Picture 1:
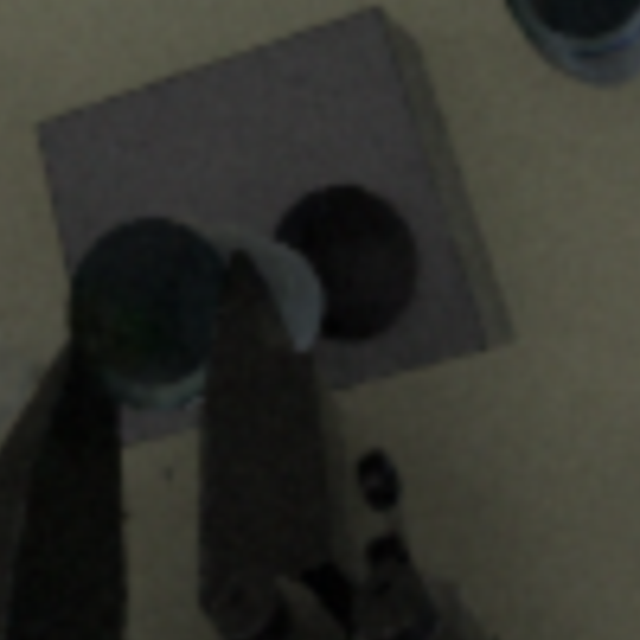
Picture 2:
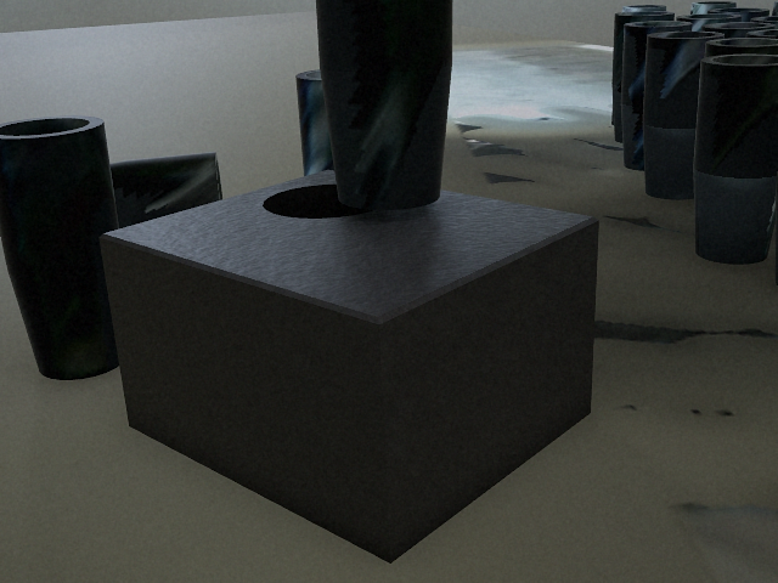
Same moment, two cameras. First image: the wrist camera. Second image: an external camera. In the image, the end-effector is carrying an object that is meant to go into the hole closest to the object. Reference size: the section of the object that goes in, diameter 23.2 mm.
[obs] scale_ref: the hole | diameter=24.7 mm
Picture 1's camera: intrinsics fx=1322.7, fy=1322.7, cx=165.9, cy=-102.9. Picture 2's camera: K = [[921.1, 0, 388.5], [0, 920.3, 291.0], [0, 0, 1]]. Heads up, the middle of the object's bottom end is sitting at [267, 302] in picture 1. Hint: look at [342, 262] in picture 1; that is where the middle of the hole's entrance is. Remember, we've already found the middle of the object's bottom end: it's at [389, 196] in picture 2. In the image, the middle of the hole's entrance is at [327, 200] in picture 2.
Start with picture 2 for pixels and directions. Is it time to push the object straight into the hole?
Not yet. Shift the object 11.7 mm left and 7.4 mm away from the camera. Then guide it straight in.
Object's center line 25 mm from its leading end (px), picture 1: [218, 306]
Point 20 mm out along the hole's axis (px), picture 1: [311, 259]
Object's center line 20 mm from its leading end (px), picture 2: [386, 87]
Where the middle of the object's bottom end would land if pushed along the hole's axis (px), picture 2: [389, 207]
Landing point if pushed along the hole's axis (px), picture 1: [270, 302]
